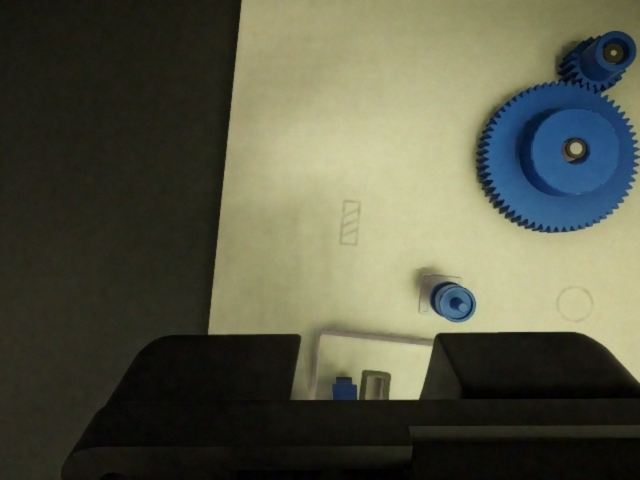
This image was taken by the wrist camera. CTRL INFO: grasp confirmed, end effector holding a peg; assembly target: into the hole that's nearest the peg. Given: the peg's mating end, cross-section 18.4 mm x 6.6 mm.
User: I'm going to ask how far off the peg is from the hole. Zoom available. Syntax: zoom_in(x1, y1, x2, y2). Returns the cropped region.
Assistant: zoom_in(280, 330, 430, 480)
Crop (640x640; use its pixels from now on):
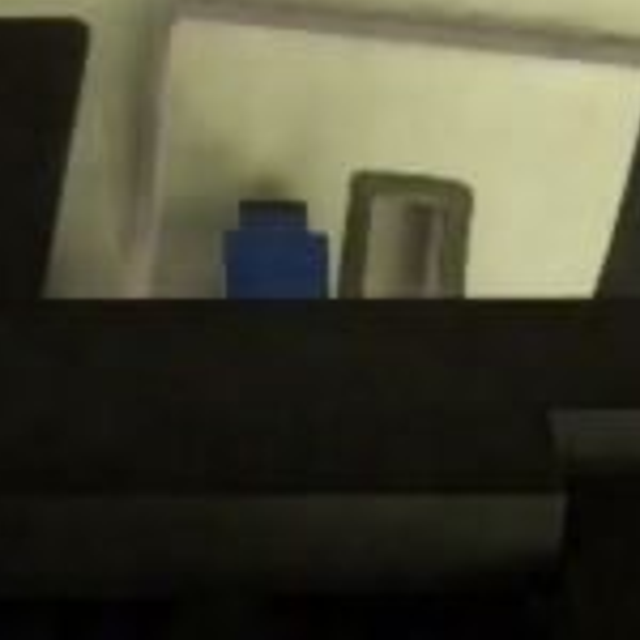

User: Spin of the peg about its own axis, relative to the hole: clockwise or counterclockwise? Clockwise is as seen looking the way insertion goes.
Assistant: counterclockwise

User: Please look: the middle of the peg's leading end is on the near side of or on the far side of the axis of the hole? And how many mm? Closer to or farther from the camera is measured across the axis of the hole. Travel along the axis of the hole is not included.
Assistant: near side, 2.7 mm

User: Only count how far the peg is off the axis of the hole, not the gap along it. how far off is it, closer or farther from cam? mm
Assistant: closer, 2.7 mm

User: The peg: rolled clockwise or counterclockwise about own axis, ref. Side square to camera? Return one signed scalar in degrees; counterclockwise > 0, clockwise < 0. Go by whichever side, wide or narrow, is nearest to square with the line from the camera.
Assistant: -4

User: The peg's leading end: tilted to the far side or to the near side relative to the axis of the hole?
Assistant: near side

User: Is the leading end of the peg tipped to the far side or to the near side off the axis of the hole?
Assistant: near side
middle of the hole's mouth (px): (400, 300)
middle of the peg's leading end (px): (270, 291)
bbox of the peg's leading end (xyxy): [236, 199, 306, 382]
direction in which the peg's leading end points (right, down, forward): [0.03, -0.09, 1.00]
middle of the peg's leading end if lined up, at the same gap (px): (401, 304)
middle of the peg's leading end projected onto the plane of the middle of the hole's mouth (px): (270, 286)
